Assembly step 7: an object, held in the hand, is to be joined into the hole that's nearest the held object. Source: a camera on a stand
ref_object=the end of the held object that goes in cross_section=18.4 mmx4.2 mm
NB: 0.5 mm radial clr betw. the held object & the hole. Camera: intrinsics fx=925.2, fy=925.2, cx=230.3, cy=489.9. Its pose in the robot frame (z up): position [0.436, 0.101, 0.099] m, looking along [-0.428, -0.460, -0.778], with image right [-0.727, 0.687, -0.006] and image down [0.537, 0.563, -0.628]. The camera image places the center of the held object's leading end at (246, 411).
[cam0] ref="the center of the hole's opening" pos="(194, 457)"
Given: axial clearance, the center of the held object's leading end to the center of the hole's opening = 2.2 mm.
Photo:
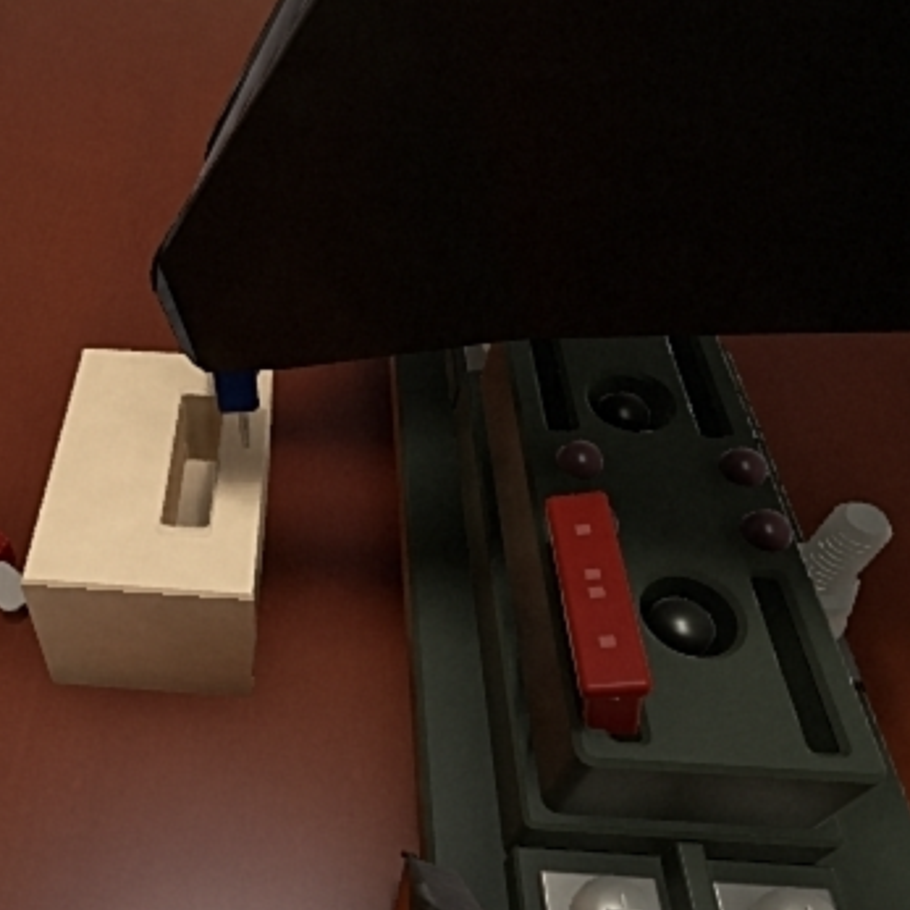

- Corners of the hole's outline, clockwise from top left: (181, 393), (225, 396), (208, 528), (159, 525)
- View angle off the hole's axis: 41 deg
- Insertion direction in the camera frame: [0.01, 0.63, 0.78]
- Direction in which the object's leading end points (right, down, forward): [0.12, 0.71, 0.69]
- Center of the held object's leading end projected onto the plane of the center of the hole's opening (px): (246, 425)
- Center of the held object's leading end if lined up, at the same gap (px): (193, 443)

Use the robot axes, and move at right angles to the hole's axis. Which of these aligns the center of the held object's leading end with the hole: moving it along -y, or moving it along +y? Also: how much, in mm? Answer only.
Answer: 0.5 mm -y

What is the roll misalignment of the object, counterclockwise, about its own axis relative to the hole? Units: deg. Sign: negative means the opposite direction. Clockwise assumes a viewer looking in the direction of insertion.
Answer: +5

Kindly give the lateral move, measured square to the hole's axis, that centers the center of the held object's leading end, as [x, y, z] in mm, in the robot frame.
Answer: [7.5, -0.5, 0.0]

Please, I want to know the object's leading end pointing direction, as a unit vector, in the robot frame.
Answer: [0.00, 0.17, -0.99]

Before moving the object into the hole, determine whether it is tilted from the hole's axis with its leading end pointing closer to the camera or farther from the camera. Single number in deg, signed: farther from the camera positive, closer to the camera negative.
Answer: -7

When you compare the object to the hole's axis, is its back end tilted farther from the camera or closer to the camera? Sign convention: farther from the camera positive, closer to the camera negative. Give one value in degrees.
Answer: +7

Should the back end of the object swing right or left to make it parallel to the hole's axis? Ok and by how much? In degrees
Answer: 6 deg right

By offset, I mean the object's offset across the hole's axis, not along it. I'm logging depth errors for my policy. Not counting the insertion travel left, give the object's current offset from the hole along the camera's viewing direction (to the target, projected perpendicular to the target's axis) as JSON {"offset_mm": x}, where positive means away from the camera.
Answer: {"offset_mm": 4.6}

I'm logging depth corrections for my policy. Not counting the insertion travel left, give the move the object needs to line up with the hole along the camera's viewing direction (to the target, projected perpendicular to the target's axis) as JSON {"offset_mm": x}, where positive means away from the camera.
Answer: {"offset_mm": -4.6}

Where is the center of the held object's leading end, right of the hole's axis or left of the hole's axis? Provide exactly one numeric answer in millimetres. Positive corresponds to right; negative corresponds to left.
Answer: +5.9
